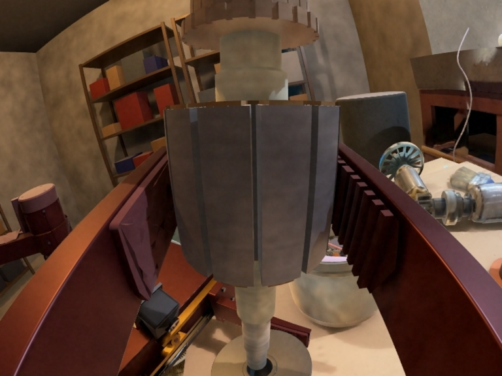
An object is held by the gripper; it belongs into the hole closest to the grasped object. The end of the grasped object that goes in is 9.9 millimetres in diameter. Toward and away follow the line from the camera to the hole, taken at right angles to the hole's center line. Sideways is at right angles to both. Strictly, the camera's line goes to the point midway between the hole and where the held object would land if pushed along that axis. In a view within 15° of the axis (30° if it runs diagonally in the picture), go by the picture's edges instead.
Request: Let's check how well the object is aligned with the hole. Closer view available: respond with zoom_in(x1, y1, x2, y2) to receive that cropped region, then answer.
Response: zoom_in(190, 276, 290, 376)
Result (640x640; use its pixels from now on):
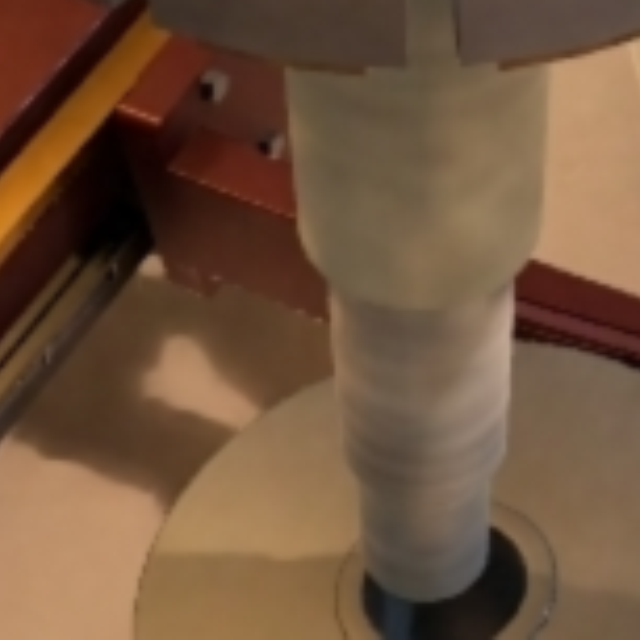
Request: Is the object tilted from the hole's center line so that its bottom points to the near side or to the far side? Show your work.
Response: Bottom at [425, 556]
50 mm back along its center line: [419, 164]
If it were straight, that would be at [246, 174]
The difference has a component of 44.0 px to the near side
At about 11.48 px/mm, that's 44.0 / 11.48 = 3.8 mm
Its tail end leans asin(3.8 / 50) = 4° that way, so its bottom points to the far side
Final answer: Far side
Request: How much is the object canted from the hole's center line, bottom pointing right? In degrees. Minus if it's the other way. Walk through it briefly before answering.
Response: Bottom at [425, 556]
50 mm back along its center line: [419, 164]
If it were straight, that would be at [246, 174]
The difference has a component of 160.9 px right
At about 16.56 px/mm, that's 160.9 / 16.56 = 9.7 mm
Its tail end leans asin(9.7 / 50) = 11° that way, so its bottom points left
Final answer: -11
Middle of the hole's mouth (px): [444, 584]
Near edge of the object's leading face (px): [448, 603]
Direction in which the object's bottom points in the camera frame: [0.02, 0.94, 0.35]
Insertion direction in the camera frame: [0.23, 0.91, 0.34]
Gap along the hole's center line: 5.7 mm
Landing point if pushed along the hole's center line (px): [440, 585]
